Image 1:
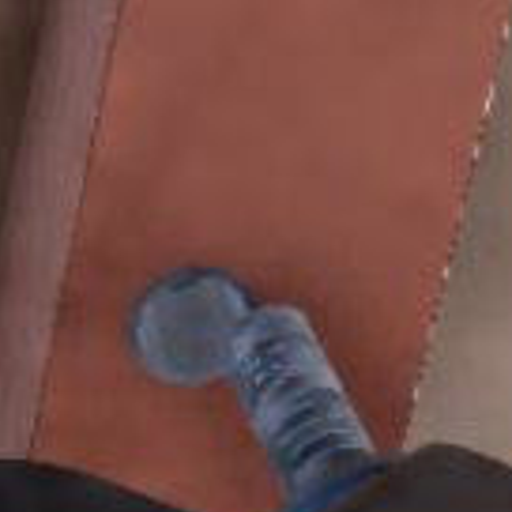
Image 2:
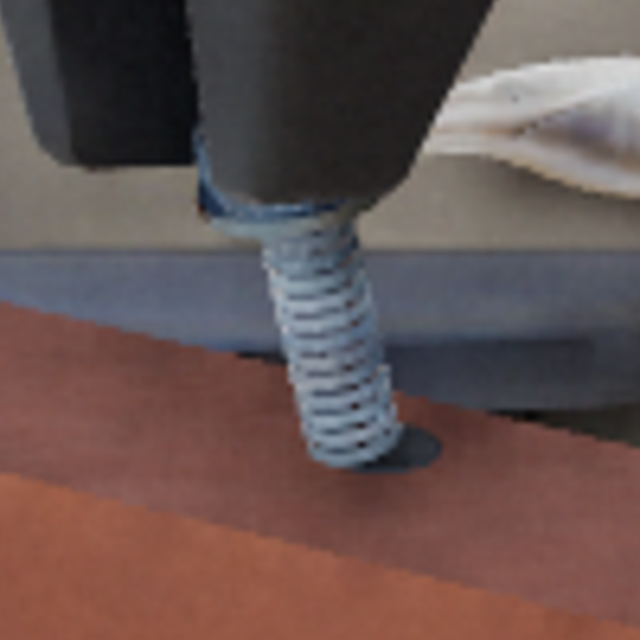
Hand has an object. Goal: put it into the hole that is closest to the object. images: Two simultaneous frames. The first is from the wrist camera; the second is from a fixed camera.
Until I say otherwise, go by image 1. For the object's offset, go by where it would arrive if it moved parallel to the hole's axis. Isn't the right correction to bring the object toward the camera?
Yes
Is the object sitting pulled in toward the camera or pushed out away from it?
Pushed out away from the camera, 1.5 mm.
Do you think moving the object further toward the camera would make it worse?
No
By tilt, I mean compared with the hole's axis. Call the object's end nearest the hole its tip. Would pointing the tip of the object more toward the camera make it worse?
Yes
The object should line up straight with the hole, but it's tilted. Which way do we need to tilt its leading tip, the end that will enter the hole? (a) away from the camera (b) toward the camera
a
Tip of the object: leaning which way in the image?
Left
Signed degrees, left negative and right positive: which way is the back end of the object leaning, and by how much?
+5.3°
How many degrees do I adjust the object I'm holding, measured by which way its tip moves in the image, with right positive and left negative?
5.3°
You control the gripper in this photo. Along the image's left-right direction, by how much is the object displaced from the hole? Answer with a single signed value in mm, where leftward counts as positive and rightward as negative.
-3.8 mm
